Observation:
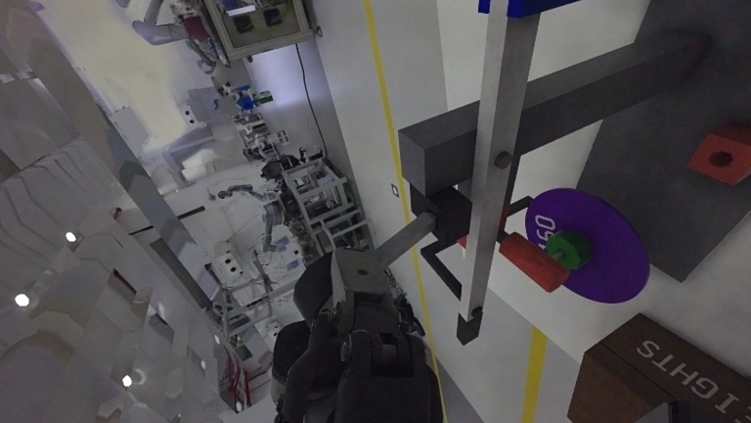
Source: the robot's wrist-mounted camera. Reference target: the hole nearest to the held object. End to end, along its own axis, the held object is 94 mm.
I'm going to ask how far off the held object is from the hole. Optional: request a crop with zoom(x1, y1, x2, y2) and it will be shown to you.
zoom(380, 160, 480, 260)
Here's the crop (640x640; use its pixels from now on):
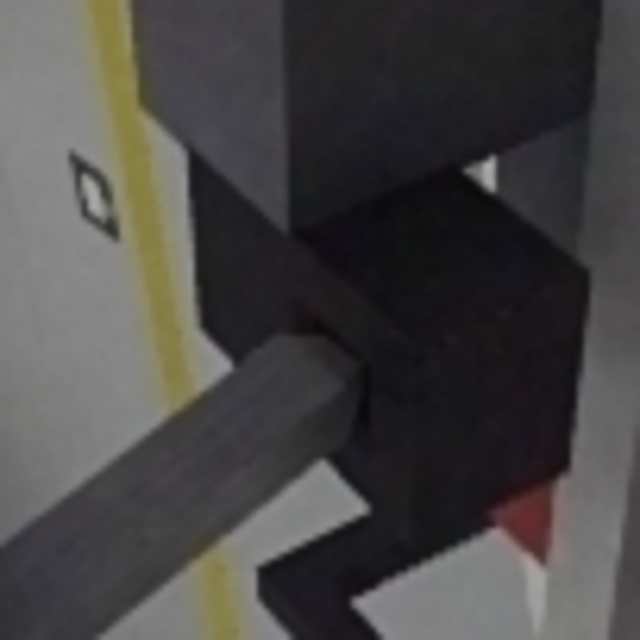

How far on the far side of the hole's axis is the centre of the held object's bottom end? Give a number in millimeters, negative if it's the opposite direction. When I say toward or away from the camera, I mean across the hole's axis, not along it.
-9

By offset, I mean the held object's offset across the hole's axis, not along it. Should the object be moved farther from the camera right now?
Yes
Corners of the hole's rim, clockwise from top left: (295, 298), (367, 367), (366, 453), (297, 383)

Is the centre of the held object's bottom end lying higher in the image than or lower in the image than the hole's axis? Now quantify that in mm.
1 mm higher

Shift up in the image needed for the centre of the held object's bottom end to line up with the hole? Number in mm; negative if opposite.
-1
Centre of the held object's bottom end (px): (342, 363)

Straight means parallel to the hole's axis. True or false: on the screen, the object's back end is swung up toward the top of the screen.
False

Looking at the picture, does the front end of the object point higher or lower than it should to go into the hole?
higher
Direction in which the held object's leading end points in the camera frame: [0.78, -0.56, 0.29]
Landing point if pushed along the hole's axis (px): (363, 353)
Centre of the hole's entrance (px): (330, 375)

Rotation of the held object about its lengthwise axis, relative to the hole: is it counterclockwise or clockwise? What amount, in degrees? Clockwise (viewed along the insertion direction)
Unclear from this view: somewhere between 24.0 degrees clockwise and 8.0 degrees counterclockwise. I'd look again from closer, or from another side.
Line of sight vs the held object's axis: 64.8 degrees
